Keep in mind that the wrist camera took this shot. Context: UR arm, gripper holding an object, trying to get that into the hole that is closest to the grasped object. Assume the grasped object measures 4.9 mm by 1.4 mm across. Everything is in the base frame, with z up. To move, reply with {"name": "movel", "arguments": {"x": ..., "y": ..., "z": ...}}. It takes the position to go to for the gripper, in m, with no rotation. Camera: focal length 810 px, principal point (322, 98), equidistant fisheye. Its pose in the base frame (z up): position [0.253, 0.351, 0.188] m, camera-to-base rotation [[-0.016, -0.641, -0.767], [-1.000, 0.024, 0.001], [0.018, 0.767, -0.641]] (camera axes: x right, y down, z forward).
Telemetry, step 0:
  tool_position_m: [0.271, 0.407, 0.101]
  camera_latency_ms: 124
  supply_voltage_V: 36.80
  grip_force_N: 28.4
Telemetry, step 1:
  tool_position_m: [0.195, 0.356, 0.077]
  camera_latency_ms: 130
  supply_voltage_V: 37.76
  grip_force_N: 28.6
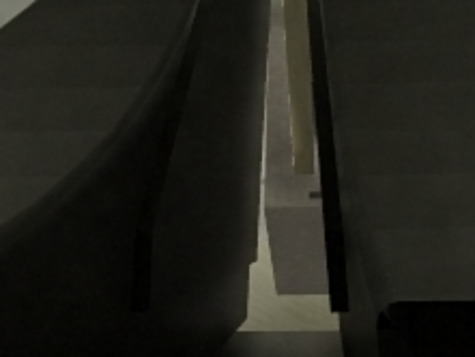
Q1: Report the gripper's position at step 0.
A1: [0.271, 0.407, 0.101]
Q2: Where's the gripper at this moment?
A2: [0.195, 0.356, 0.077]
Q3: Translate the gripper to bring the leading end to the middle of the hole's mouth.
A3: {"name": "movel", "arguments": {"x": 0.188, "y": 0.352, "z": 0.079}}
